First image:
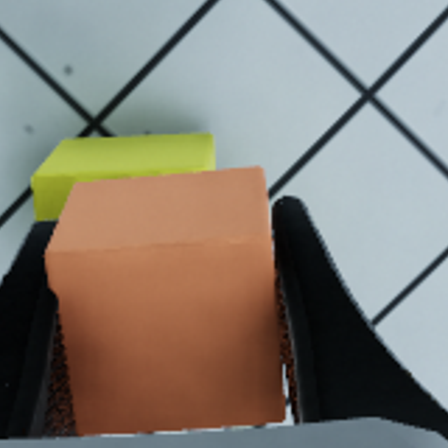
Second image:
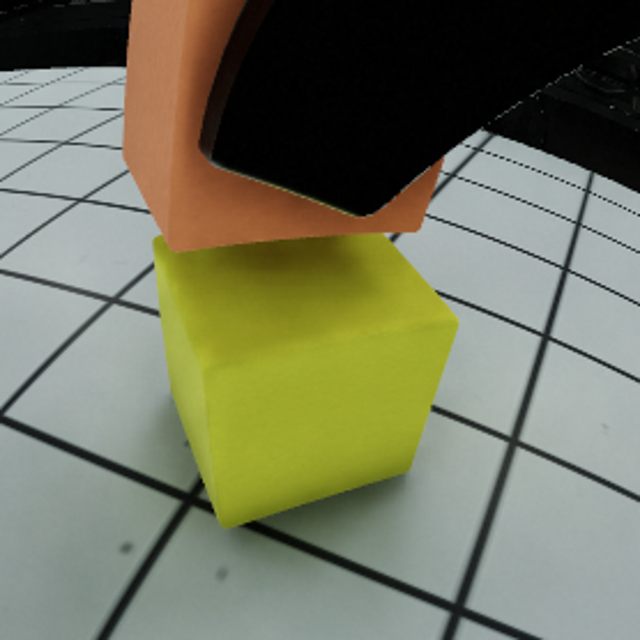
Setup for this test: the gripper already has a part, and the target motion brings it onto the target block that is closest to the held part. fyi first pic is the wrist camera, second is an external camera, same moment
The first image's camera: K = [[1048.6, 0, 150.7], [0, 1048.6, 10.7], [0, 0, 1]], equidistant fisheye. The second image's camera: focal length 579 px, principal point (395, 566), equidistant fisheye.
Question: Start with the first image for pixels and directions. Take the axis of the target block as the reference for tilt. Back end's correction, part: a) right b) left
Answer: b
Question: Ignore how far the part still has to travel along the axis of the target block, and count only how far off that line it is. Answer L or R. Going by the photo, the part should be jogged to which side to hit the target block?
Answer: L
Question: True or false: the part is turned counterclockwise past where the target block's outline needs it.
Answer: True
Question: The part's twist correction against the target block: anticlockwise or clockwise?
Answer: The twist correction is clockwise.
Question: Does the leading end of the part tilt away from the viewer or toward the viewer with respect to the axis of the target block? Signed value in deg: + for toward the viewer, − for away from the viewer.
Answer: 4
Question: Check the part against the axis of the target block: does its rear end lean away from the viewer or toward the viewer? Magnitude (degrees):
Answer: Away, 4 degrees
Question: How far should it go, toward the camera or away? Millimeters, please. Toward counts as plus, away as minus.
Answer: -5.7 mm
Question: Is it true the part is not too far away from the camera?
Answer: Yes
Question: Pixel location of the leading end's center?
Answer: (177, 258)
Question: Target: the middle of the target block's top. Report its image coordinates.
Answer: (124, 258)
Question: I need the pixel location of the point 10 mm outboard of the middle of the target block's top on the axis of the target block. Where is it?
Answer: (117, 275)
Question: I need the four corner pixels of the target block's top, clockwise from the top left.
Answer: (29, 174), (208, 167), (217, 338), (45, 341)
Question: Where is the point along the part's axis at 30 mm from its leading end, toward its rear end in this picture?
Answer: (169, 333)
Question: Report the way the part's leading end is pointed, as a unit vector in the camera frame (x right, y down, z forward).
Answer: [0.07, -0.17, 0.98]
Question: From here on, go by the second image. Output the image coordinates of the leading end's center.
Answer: (259, 187)
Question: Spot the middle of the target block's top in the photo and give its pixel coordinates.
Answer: (296, 266)
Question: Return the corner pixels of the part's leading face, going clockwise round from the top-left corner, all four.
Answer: (121, 160), (318, 147), (422, 235), (170, 257)
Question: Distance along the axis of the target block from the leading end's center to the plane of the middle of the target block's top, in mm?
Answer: 7.8 mm
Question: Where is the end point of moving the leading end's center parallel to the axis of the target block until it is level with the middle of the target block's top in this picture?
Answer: (257, 232)
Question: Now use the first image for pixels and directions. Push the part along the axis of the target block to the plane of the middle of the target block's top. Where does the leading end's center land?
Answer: (180, 245)
